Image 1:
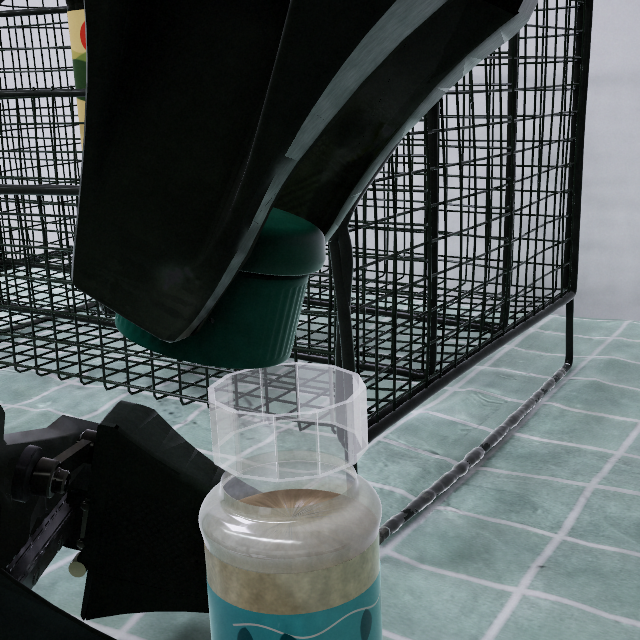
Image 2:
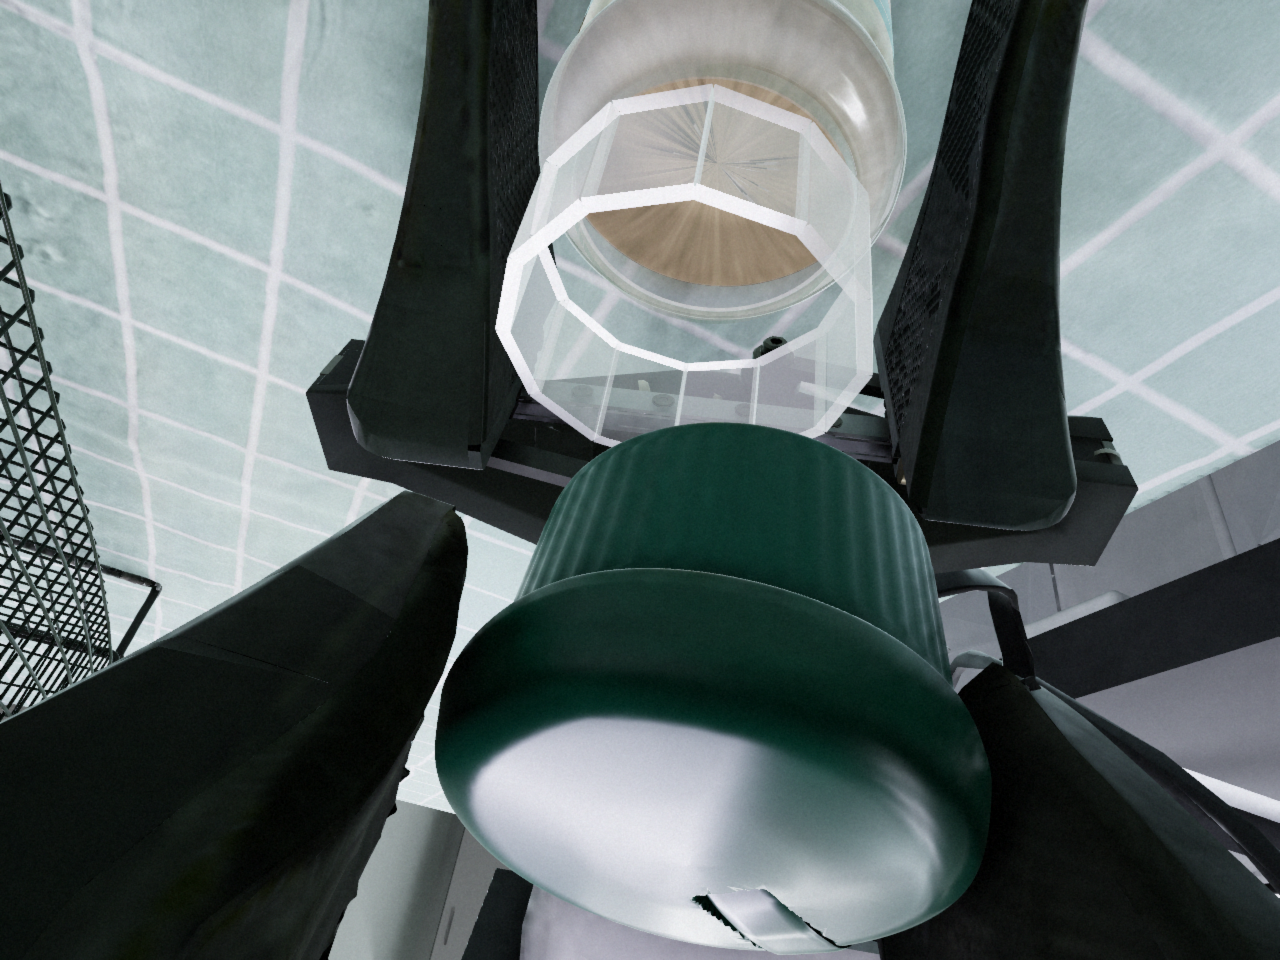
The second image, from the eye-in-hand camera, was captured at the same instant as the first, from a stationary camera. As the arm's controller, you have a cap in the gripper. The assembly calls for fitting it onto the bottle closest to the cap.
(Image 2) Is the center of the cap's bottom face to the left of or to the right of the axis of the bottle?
Right

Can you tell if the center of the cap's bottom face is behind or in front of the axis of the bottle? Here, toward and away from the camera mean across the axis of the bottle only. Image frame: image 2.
Behind

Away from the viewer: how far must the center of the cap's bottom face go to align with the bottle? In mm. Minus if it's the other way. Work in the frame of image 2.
-13.9

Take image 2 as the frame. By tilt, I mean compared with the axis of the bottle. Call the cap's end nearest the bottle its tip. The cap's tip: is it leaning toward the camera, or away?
away

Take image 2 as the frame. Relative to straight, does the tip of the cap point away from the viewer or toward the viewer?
away

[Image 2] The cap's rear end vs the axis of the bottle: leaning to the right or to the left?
Left

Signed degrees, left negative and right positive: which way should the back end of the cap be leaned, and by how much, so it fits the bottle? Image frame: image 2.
+2°

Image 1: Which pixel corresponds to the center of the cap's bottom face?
[203, 336]

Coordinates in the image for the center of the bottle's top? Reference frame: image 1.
[285, 386]

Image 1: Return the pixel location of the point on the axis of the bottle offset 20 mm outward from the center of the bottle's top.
[280, 287]

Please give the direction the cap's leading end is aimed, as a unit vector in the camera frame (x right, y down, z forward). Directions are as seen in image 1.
[-0.22, 0.94, 0.25]

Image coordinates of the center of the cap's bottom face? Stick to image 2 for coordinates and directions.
[730, 576]

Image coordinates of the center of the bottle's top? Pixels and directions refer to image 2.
[679, 353]

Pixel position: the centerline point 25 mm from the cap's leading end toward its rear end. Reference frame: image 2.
[694, 861]

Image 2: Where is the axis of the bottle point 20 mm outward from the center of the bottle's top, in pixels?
[642, 562]

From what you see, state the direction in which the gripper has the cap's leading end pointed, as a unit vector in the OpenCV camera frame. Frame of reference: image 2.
[0.18, -0.62, 0.76]

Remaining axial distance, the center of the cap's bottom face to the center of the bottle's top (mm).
12.4 mm

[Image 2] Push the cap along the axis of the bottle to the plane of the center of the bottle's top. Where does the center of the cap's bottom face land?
[741, 463]

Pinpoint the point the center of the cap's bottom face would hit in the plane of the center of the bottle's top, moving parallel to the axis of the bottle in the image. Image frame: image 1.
[208, 398]

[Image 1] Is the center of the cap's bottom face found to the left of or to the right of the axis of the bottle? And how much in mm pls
Left, 15.0 mm

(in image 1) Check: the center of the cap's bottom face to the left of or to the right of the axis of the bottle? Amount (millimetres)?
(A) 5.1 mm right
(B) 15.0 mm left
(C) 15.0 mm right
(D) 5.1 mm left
B
